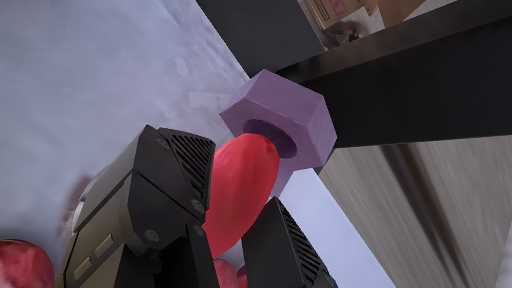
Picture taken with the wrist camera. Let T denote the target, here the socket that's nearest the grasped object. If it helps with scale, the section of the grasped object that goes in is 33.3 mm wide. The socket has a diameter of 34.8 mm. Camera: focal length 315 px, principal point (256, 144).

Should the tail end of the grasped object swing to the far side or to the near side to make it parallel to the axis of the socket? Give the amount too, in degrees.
13 deg to the near side

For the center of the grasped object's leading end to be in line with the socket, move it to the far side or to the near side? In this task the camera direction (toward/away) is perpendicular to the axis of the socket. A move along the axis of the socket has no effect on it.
Far side

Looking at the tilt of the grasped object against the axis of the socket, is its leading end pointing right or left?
Right

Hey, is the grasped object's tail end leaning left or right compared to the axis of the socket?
Left

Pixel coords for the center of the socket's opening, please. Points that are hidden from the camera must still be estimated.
(269, 139)

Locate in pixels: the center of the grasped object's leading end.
(267, 140)

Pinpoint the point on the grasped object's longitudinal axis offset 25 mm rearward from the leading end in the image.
(238, 177)

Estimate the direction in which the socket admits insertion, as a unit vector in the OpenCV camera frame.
[0.47, -0.77, 0.43]

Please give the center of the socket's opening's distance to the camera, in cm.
17.9 cm

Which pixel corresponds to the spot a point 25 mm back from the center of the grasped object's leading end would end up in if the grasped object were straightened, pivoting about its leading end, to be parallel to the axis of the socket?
(244, 178)

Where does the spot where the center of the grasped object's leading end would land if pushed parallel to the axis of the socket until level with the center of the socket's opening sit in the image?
(272, 132)

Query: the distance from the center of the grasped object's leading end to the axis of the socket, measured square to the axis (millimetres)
10
